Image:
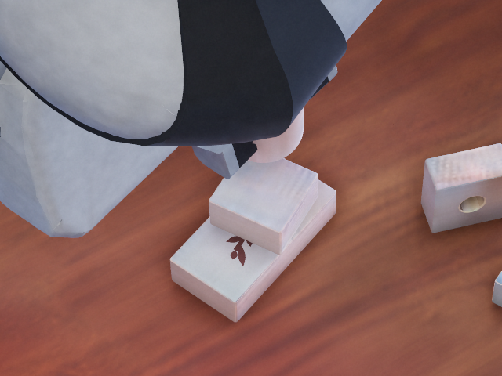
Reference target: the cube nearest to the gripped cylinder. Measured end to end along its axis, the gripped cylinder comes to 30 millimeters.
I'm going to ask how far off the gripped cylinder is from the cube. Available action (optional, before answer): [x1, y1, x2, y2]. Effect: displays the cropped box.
[110, 40, 400, 330]
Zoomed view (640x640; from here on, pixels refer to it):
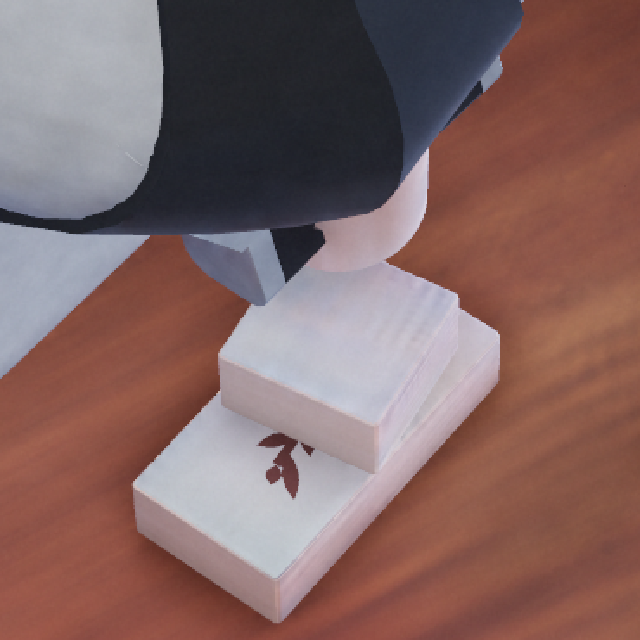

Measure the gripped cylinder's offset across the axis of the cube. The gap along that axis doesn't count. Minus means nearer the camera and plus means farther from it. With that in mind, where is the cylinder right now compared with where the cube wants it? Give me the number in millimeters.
+15.8 mm

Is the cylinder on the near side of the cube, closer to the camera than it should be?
No

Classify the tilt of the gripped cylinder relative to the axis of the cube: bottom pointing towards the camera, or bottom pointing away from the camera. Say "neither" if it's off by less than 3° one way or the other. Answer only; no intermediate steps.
away

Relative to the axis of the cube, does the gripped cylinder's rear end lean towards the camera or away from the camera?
towards
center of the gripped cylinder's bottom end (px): (338, 194)
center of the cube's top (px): (338, 324)
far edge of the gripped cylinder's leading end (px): (336, 116)
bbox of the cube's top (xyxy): [214, 224, 462, 427]
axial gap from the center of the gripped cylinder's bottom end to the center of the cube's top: 14.4 mm
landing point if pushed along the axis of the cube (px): (339, 245)
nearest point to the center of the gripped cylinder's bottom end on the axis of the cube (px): (337, 273)
